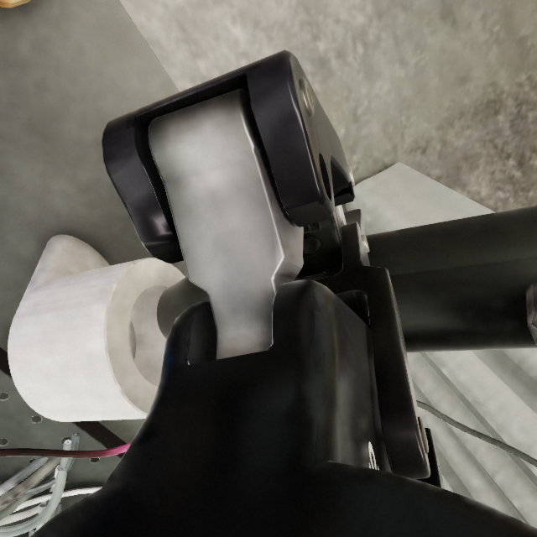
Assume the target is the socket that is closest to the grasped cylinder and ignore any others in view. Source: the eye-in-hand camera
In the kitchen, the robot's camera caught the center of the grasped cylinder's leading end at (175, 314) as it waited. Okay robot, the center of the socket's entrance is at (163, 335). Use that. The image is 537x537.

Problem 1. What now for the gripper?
Tilt the grasped cylinder's rear end 2° toward the top of the picture and 6° to the far side, pivoting on its leading end. Shift the grasped cylinder 7.7 mm toward the bottom of the picture and 7.3 mm to the near side. Then push it straight in.
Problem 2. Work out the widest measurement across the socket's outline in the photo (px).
102 px
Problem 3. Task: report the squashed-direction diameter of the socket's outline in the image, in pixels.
64 px
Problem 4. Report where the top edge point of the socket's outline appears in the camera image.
(157, 284)
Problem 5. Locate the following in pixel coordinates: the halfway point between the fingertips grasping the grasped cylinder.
(349, 282)
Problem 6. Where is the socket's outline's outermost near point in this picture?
(128, 341)
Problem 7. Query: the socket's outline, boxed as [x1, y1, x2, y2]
[128, 285, 193, 387]
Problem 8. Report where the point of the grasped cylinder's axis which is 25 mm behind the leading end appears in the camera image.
(222, 309)
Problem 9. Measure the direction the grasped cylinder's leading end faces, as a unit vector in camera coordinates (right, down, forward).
[-0.86, 0.13, 0.50]
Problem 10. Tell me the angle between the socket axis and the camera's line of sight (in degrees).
52°
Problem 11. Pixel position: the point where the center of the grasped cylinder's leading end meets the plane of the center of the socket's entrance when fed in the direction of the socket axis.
(172, 315)
